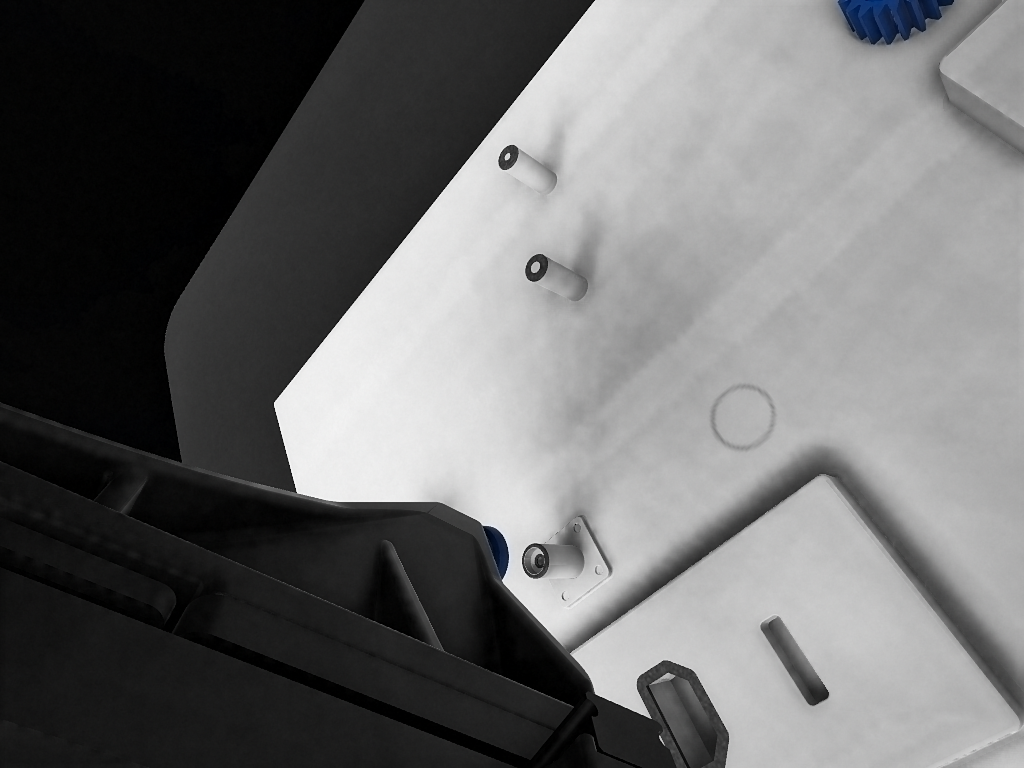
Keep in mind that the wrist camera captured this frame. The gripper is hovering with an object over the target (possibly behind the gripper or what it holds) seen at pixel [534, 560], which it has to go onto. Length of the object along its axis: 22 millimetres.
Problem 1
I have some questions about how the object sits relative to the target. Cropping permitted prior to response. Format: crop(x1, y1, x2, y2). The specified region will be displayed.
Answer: crop(430, 470, 580, 620)
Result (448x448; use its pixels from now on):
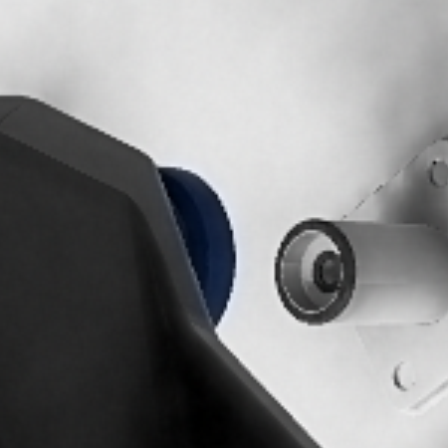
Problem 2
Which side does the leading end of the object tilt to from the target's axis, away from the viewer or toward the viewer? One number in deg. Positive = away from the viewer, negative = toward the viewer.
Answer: 0
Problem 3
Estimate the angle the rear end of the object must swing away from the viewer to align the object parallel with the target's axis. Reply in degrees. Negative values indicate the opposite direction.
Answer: 0
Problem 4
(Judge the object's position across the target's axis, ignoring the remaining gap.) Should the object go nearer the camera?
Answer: Yes
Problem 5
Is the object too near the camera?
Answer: No
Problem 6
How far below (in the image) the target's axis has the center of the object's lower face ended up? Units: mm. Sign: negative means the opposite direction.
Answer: -0.5
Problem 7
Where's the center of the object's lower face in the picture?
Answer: (170, 262)
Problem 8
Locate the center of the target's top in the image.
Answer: (311, 271)
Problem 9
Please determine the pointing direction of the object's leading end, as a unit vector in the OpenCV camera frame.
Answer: [0.66, 0.21, 0.72]
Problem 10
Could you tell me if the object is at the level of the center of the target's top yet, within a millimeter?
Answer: no
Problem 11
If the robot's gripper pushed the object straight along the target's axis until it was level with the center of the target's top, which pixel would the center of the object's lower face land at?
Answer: (268, 264)
